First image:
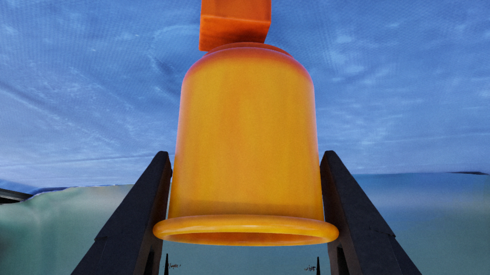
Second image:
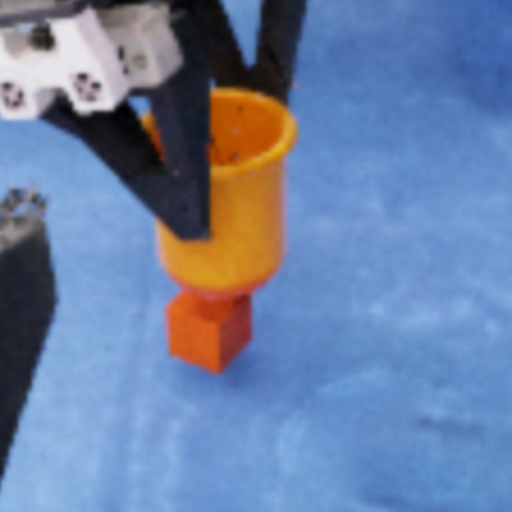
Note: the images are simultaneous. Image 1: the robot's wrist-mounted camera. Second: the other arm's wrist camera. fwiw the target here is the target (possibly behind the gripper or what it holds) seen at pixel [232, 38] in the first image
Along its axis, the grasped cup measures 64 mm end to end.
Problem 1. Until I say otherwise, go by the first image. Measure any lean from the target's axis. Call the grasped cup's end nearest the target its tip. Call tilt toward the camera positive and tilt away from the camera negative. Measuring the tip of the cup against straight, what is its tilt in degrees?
-2°
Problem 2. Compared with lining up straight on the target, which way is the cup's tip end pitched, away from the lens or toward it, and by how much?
Away from the lens, 2°
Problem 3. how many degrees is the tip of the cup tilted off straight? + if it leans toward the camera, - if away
-2°
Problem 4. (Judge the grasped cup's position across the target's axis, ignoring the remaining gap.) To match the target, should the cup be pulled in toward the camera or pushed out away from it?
Pulled in
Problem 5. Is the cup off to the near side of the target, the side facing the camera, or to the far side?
far
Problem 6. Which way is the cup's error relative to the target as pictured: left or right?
Right
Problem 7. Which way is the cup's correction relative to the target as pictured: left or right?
Left
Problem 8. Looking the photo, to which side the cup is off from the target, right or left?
Right
